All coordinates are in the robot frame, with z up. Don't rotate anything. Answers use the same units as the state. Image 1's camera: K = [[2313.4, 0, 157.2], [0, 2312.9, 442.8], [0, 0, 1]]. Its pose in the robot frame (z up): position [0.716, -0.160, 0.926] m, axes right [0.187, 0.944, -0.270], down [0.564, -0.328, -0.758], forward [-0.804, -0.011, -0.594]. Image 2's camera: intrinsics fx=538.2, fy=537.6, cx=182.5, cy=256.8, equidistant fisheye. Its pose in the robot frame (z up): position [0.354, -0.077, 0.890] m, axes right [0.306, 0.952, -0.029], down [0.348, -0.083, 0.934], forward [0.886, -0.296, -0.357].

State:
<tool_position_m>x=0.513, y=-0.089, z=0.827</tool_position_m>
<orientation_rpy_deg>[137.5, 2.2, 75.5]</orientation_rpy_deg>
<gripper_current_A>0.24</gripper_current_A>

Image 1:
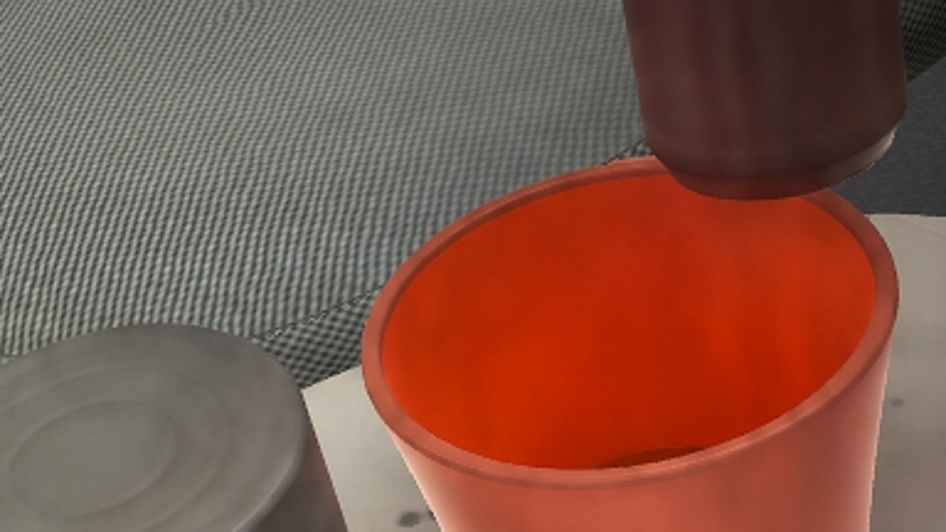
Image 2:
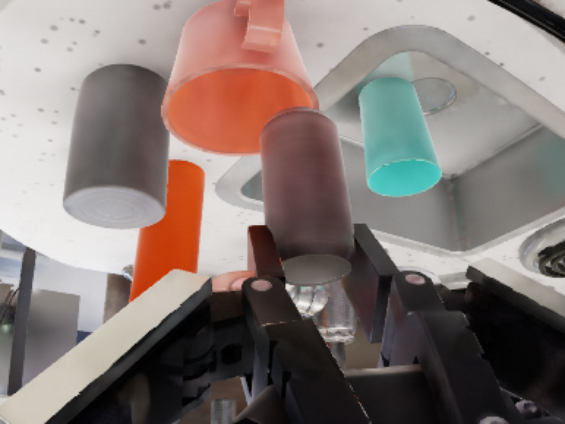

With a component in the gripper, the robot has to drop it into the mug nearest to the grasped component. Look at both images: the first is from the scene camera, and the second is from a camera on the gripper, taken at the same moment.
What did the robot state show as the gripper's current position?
x=0.513, y=-0.089, z=0.827

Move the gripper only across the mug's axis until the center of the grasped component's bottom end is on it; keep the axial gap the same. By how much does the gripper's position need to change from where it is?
x=0.003, y=-0.021, z=0.000

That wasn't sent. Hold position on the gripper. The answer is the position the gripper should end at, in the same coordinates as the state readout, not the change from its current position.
x=0.513, y=-0.089, z=0.827
